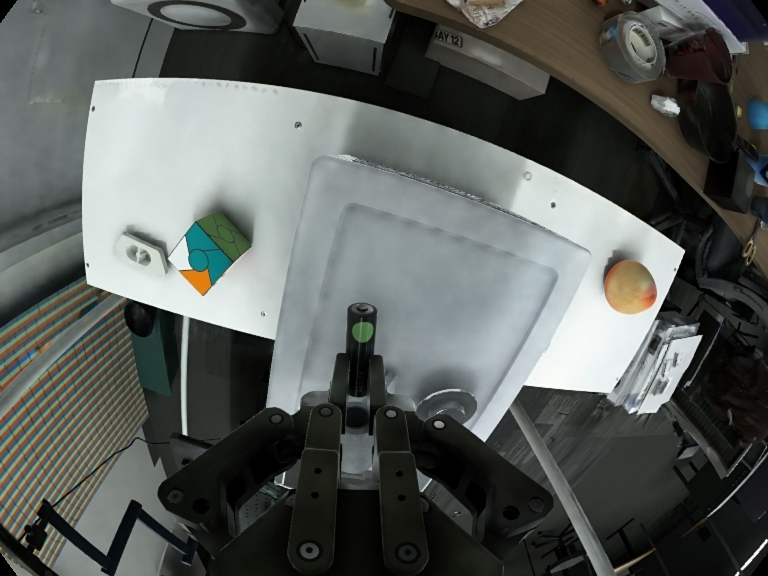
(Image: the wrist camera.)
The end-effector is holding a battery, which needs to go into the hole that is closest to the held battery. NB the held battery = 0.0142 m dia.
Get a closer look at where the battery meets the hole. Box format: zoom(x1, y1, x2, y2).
zoom(290, 320, 440, 470)
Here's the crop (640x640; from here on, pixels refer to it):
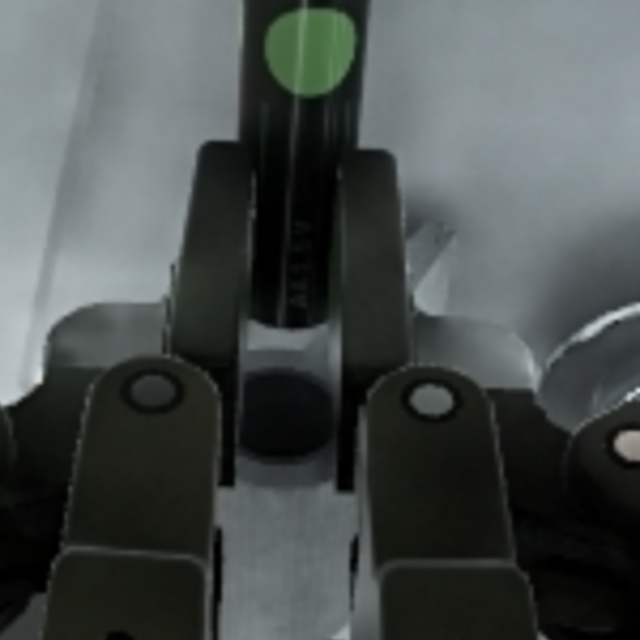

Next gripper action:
Shift the battery 8.1 mm toward the viewer. Then guide it straight in.

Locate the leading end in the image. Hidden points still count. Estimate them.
[288, 296]

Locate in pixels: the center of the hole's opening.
[280, 414]

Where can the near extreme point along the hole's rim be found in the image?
[277, 458]

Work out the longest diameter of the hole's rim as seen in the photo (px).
119 px

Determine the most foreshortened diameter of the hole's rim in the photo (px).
84 px

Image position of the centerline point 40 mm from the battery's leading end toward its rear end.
[304, 26]

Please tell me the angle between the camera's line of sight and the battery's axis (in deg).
48°

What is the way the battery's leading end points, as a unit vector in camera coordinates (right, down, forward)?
[-0.09, 0.91, 0.40]

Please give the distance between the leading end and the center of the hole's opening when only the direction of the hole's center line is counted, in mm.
13.6 mm

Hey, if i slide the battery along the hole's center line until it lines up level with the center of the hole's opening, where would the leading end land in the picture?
[284, 371]
